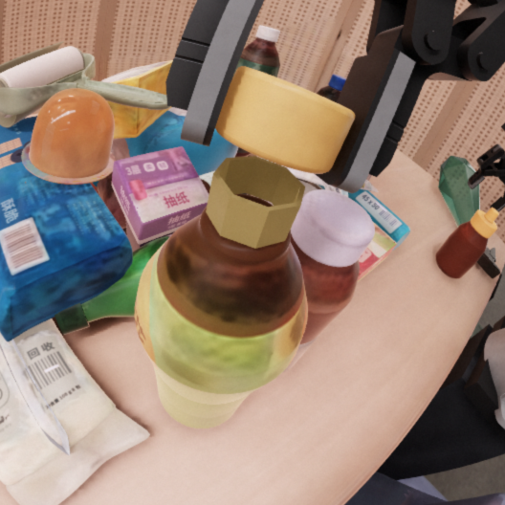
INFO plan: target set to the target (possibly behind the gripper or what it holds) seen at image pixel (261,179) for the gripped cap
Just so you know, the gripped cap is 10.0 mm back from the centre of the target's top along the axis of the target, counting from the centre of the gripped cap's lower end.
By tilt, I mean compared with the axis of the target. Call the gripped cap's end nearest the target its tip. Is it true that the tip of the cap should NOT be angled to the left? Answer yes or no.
yes
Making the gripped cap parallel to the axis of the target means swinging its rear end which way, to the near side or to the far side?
near side
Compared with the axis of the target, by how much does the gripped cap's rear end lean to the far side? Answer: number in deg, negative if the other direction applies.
+12.0
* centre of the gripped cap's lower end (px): (272, 146)
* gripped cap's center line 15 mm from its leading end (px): (296, 91)
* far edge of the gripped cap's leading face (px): (275, 136)
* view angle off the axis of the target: 59.0°
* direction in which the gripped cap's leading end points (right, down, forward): [-0.39, 0.79, 0.48]
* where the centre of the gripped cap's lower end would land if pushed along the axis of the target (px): (261, 179)
